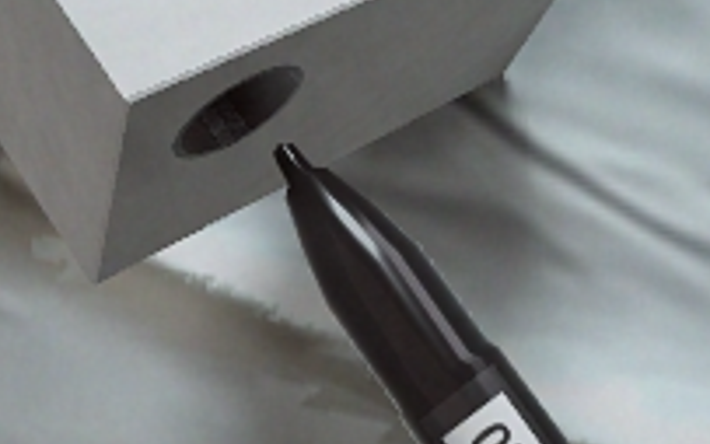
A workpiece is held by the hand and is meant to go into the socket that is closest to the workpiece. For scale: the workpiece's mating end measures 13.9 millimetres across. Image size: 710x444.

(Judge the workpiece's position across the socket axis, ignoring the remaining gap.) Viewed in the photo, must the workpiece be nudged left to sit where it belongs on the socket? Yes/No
Yes
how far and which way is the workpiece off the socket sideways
1.7 mm right
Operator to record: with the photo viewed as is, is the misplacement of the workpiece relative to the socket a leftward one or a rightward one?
Rightward
